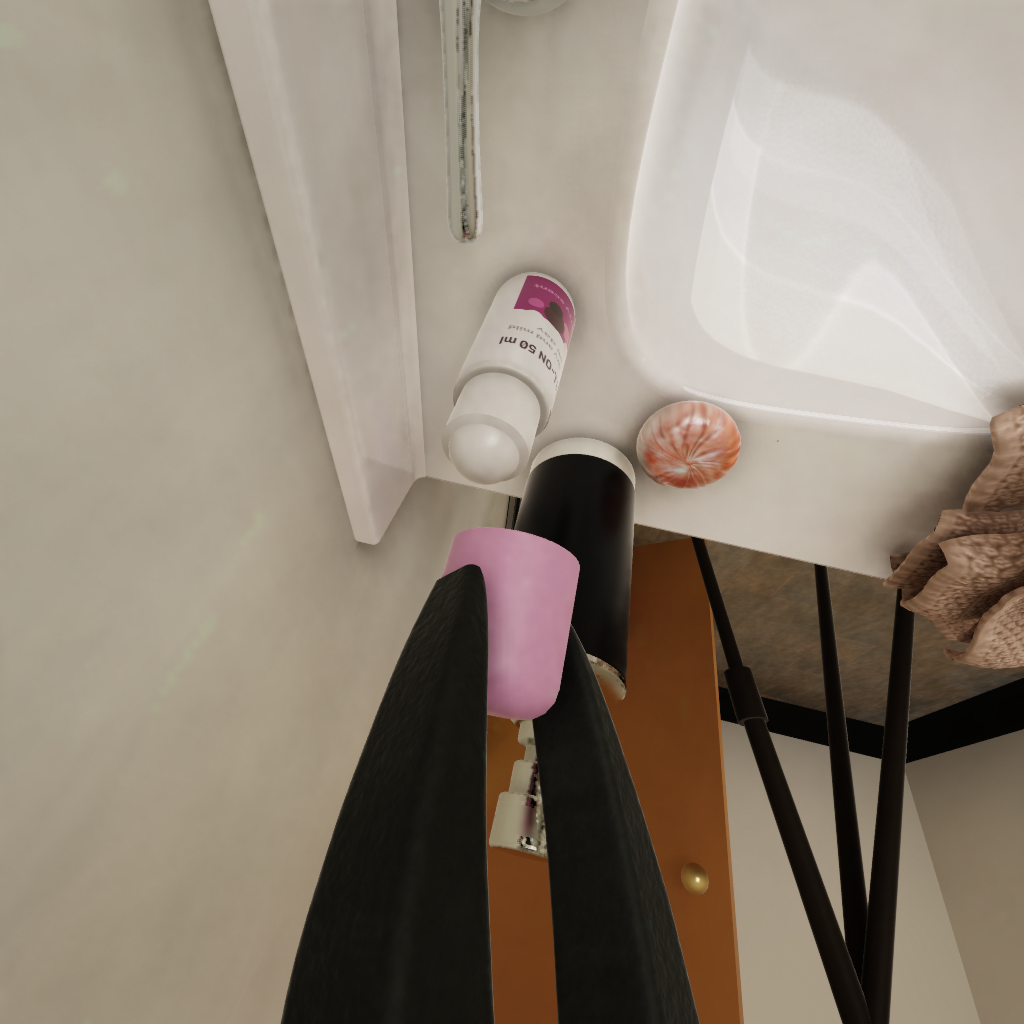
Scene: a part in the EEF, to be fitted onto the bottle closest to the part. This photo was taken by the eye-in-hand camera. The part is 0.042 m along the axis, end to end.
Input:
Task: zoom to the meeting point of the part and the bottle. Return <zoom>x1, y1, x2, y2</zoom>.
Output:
<zoom>360, 430, 670, 740</zoom>
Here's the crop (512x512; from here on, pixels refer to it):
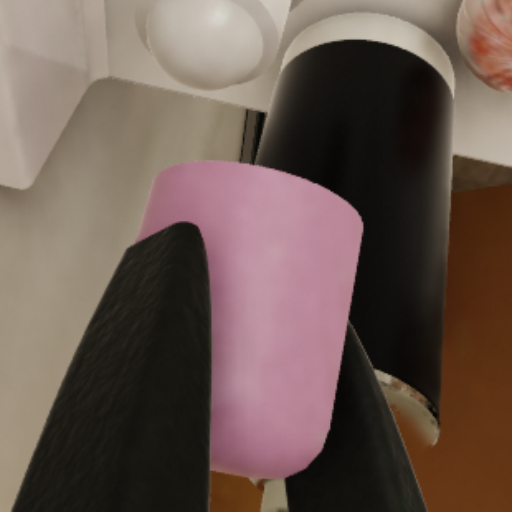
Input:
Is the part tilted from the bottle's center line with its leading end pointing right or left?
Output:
Left
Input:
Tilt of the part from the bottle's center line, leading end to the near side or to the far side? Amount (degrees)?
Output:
Near side, 14°
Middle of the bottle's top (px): [192, 71]
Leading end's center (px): [256, 208]
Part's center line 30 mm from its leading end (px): [216, 386]
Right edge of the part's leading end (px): [359, 235]
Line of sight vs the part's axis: 69°
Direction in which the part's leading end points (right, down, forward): [0.21, -0.88, 0.43]
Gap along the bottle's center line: 28.0 mm
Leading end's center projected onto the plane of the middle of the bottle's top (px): [285, 92]
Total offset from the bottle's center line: 18.7 mm
